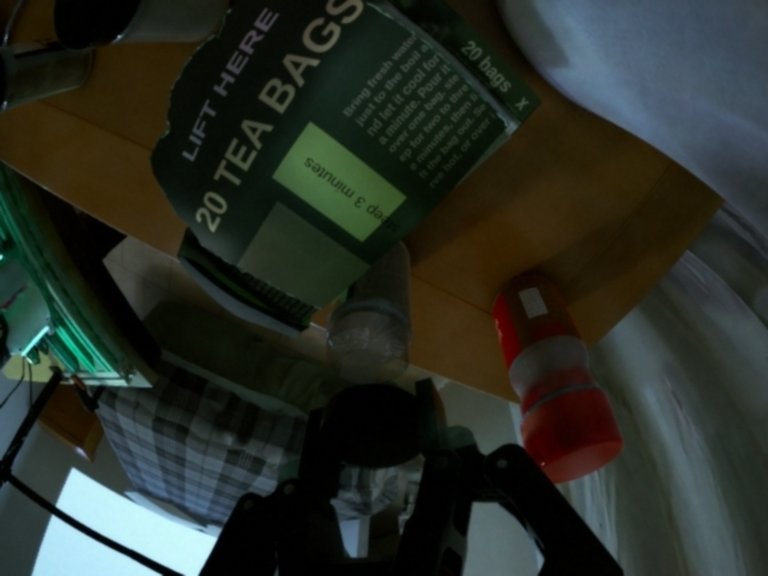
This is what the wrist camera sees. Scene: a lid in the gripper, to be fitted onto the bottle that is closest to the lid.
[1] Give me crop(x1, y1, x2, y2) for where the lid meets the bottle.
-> crop(270, 250, 470, 450)
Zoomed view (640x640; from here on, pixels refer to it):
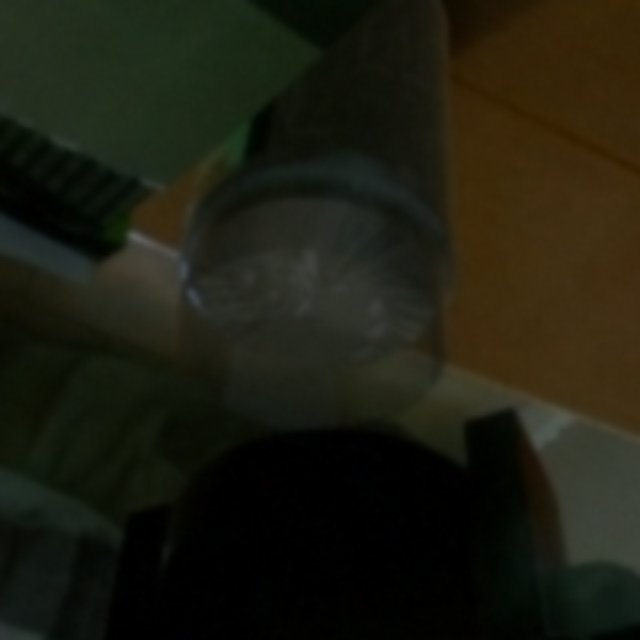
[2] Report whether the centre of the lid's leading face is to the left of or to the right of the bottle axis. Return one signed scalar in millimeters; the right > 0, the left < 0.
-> 5.8
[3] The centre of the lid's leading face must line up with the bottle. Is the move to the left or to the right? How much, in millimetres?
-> 5.8 mm left
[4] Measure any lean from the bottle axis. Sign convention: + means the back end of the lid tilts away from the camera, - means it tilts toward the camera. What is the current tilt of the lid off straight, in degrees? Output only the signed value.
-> -8
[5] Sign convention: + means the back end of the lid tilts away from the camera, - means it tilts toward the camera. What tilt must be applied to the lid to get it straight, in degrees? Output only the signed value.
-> +8
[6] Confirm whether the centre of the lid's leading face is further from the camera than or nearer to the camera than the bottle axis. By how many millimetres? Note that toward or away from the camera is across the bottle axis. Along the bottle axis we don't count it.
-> 11.3 mm further
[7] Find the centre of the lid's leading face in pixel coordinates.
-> [335, 542]
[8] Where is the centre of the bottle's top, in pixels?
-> [315, 290]
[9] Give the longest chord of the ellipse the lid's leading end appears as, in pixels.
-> 333
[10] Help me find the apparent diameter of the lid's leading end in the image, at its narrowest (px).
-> 206
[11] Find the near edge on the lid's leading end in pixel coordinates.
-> [346, 426]
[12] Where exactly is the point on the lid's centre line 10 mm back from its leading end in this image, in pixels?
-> [333, 600]
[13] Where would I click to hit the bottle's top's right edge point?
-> [438, 300]
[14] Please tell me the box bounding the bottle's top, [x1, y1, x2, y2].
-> [194, 197, 438, 369]
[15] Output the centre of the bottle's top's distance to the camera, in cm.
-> 16.2 cm
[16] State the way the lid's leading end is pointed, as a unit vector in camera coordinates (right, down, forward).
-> [0.00, -0.47, 0.88]
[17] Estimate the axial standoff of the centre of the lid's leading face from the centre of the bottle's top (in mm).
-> 37.0
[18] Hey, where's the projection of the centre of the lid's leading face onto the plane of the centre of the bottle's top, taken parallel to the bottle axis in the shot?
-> [348, 342]
